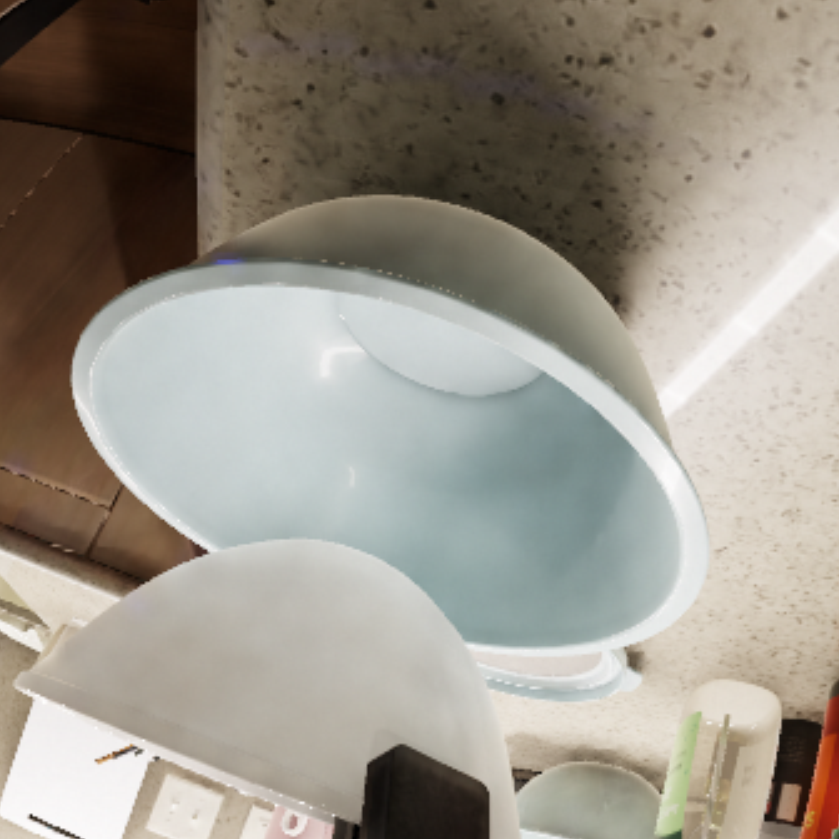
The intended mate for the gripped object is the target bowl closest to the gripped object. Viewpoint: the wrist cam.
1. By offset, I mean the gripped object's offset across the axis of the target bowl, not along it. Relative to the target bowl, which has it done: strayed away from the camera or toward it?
toward
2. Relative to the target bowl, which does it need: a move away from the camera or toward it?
away
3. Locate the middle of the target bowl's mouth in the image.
(372, 513)
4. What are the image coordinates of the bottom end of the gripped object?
(352, 571)
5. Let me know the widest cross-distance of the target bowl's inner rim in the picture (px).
612
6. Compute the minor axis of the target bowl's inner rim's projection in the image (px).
295
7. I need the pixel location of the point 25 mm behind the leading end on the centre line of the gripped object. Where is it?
(318, 659)
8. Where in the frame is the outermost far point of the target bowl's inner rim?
(338, 601)
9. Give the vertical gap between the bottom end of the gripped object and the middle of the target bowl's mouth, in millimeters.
22
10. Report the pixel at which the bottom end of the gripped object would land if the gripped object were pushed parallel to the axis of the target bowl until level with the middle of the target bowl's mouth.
(380, 499)
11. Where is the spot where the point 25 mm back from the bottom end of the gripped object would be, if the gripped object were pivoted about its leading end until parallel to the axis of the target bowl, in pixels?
(319, 659)
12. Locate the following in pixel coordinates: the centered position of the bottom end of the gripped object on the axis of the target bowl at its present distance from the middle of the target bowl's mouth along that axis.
(345, 582)
